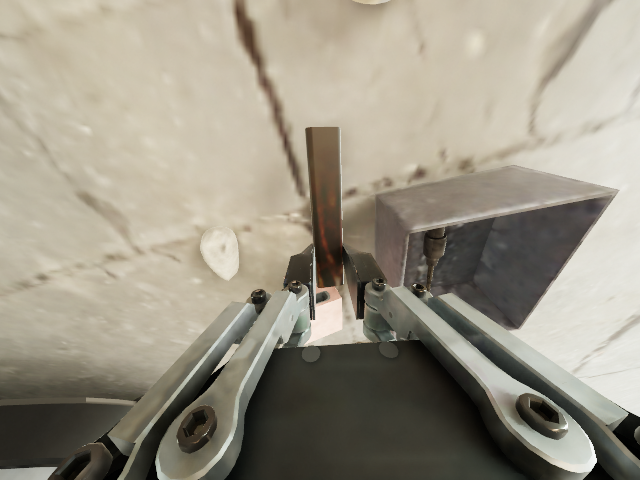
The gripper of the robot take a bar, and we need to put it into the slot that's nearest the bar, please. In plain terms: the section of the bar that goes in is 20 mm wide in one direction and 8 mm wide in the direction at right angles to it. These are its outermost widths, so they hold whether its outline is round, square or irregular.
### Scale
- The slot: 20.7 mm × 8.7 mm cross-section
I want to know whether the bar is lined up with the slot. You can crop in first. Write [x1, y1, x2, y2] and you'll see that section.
[250, 170, 430, 350]
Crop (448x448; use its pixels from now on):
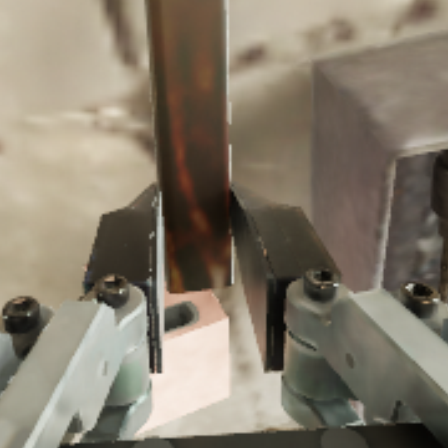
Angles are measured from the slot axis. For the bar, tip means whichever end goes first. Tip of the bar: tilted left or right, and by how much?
Left by 2°
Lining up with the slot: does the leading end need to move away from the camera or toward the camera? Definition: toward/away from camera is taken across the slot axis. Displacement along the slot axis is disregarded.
away
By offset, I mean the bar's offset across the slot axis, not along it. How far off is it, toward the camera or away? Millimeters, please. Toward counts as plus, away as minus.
+5.6 mm
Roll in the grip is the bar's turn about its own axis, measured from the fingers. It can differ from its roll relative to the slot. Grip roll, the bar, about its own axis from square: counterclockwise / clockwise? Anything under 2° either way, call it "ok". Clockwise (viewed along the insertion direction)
counterclockwise
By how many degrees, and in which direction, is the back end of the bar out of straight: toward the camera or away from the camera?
15°, away from the camera
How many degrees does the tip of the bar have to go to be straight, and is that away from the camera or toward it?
15°, away from the camera
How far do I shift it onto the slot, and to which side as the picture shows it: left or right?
12.4 mm to the left
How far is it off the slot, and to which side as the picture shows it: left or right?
12.4 mm to the right
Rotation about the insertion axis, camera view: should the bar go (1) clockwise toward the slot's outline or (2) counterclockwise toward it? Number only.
2
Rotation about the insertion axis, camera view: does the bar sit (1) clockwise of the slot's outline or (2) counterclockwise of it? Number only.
1
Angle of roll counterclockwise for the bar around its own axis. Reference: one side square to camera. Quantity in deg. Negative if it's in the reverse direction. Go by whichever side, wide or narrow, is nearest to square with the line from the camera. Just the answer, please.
11
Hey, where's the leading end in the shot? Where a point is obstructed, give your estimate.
(199, 283)
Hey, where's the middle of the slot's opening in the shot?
(162, 321)
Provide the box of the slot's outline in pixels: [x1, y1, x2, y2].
[131, 304, 193, 339]
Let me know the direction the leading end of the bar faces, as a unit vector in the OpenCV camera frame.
[0.06, 0.95, 0.32]
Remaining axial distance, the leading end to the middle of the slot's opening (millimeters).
21.8 mm
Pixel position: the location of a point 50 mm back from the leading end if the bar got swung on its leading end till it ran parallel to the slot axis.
(189, 134)
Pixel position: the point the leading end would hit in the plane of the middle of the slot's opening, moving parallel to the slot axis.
(202, 331)
